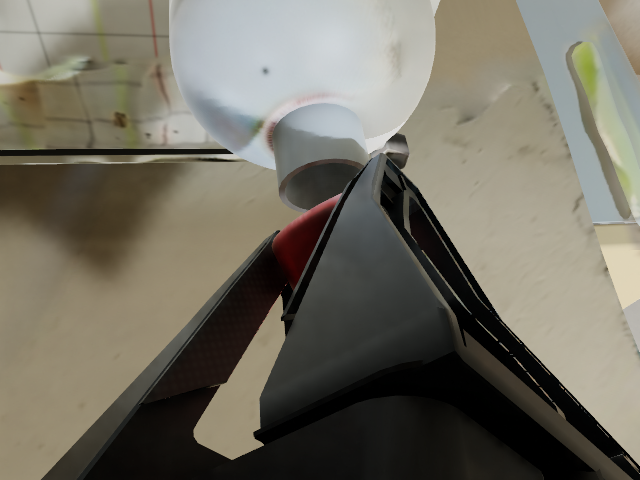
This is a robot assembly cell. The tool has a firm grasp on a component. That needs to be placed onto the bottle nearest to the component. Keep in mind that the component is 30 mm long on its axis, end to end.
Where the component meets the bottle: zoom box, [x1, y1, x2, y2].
[200, 110, 430, 340]
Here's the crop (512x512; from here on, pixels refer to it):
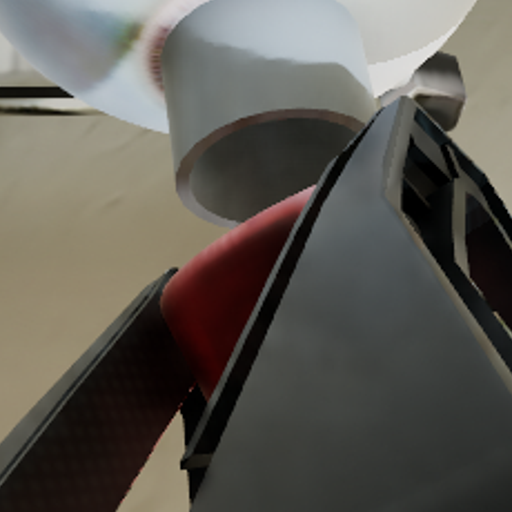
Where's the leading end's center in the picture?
(284, 230)
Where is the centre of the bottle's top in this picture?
(281, 174)
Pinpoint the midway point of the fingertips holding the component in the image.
(326, 245)
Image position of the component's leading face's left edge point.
(155, 299)
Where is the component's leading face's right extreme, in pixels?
(413, 162)
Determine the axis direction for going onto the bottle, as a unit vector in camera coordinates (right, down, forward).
[-0.13, -0.87, 0.48]
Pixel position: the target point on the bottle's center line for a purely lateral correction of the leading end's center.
(297, 266)
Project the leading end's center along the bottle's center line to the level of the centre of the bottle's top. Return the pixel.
(268, 136)
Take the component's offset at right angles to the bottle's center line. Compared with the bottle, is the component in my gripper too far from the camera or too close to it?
It's too close to the camera.
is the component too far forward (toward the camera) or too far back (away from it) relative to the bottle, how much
too far forward, 7.2 mm
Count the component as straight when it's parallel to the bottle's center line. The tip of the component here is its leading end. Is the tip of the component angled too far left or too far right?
Too far left
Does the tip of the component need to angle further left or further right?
Further right
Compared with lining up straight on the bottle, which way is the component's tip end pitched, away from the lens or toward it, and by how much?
Toward the lens, 19°
